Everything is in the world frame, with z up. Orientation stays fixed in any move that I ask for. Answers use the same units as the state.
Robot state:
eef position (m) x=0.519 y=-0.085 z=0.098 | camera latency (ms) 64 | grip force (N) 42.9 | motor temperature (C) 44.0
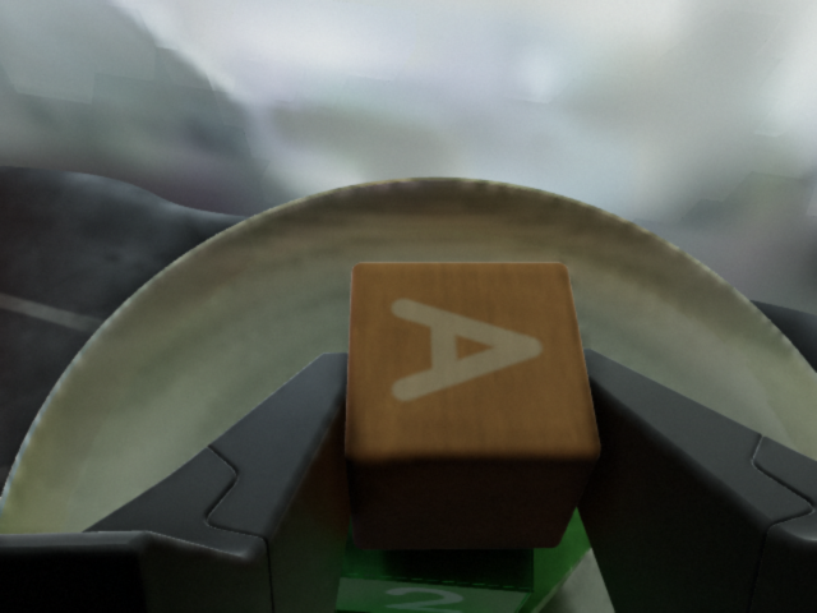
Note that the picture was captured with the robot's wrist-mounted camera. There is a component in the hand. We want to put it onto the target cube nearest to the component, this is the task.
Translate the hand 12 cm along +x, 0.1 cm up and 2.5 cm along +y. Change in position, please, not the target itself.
x=0.120 y=0.025 z=0.001
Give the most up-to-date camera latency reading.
64 ms
